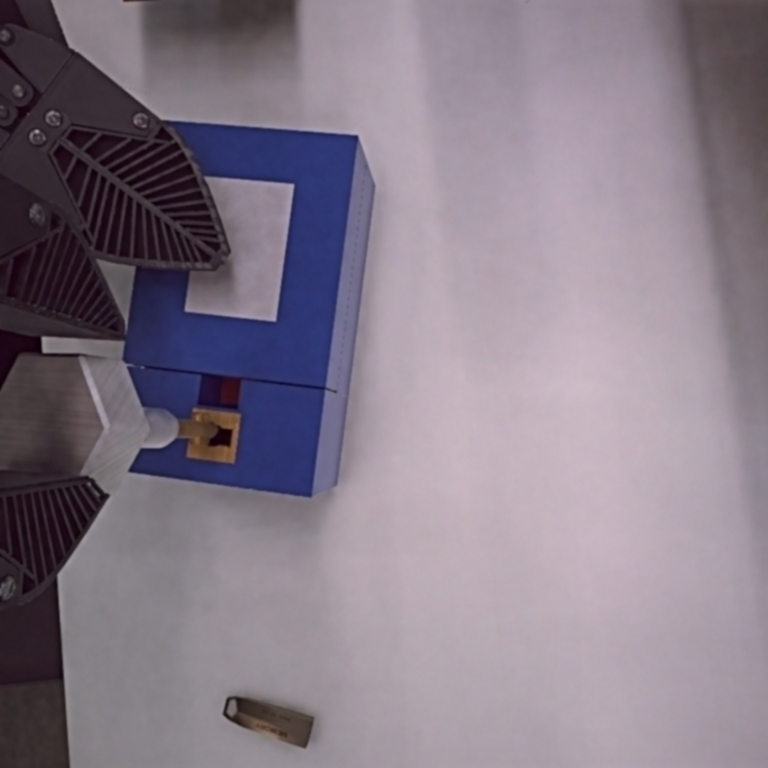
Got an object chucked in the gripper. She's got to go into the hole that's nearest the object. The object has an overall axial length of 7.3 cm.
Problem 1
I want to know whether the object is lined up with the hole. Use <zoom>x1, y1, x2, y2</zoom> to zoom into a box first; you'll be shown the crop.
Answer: <zoom>100, 350, 270, 520</zoom>
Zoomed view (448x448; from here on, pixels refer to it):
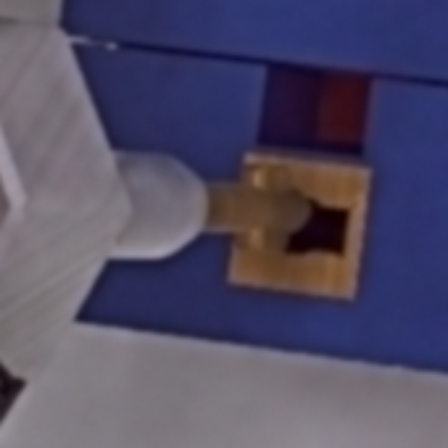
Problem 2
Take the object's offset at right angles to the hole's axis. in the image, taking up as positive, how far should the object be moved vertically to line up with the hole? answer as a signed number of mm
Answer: -2.1 mm
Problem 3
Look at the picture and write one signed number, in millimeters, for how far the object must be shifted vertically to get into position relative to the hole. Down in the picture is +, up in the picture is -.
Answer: +2.1 mm
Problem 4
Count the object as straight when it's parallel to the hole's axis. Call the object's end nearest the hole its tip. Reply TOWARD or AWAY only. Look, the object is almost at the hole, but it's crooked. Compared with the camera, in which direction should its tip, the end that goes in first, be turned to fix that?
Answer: AWAY
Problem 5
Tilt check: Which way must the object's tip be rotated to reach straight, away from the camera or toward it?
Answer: The tip must be rotated 15° away from the camera.
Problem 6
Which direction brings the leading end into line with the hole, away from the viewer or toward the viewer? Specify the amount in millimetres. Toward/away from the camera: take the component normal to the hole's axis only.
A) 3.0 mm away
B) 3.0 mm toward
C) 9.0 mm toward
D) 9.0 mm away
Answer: A
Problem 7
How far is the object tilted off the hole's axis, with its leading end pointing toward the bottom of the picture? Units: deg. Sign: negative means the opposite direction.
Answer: 1
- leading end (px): (302, 209)
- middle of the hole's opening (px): (298, 225)
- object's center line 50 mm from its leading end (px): (24, 201)
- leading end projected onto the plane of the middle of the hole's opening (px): (320, 209)
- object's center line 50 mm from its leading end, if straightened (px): (134, 208)
